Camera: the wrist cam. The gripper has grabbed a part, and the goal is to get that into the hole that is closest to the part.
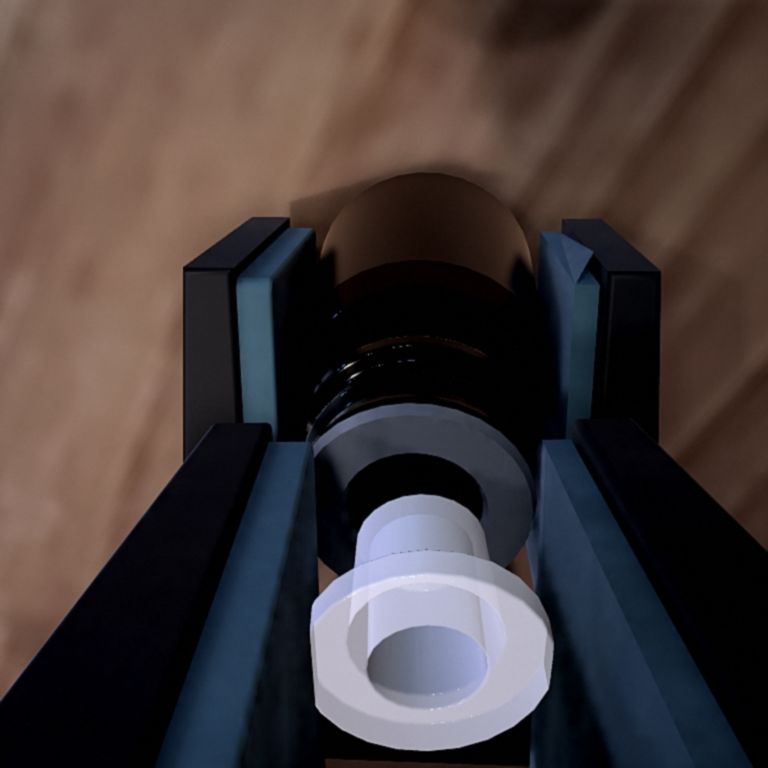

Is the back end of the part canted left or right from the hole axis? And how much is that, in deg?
Right, 3°

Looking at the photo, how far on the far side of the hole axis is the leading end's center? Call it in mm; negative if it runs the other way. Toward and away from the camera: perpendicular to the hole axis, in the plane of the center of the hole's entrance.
1.7

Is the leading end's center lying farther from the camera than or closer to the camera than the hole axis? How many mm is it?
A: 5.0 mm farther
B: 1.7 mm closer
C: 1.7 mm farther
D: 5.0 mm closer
C
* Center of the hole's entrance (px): (414, 513)
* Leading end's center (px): (420, 544)
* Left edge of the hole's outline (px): (344, 509)
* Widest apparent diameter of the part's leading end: 130 px
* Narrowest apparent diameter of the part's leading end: 99 px
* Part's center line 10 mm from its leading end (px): (426, 642)
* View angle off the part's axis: 42°
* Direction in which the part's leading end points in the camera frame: [0.00, -0.52, 0.85]
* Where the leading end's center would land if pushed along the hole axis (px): (421, 529)
